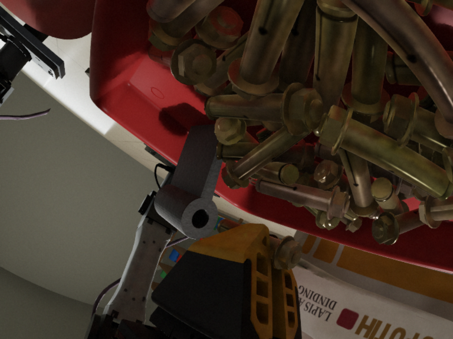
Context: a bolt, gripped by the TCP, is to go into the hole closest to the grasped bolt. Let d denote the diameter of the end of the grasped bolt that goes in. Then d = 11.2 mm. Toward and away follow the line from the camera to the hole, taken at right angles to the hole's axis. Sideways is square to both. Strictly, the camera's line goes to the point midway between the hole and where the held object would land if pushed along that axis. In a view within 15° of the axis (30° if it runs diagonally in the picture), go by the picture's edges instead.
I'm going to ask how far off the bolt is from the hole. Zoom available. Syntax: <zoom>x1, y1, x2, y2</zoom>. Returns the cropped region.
<zoom>170, 160, 270, 260</zoom>
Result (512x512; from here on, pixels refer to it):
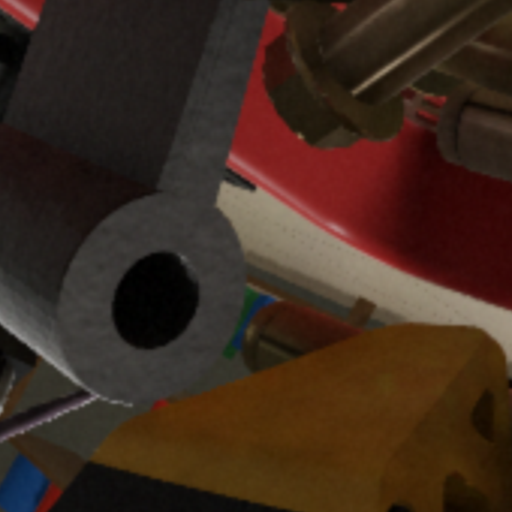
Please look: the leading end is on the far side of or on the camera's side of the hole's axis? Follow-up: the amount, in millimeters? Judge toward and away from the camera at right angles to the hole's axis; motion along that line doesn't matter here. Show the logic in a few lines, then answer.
Leading end at (271, 338), hole at (156, 301)
Gap along the axis ≈ 20.4 mm
Pushed straight in, it lands at (185, 293)
Its miss has a component of 21.4 px away from the camera
Scale that way ≈ 5.33 px/mm
Offset = 21.4 / 5.33 = 4.0 mm
=> 4.0 mm to the far side
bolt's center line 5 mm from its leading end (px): (295, 349)
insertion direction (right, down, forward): [-0.63, -0.13, 0.77]
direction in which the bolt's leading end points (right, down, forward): [-0.63, -0.09, 0.77]
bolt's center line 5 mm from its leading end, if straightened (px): (294, 350)
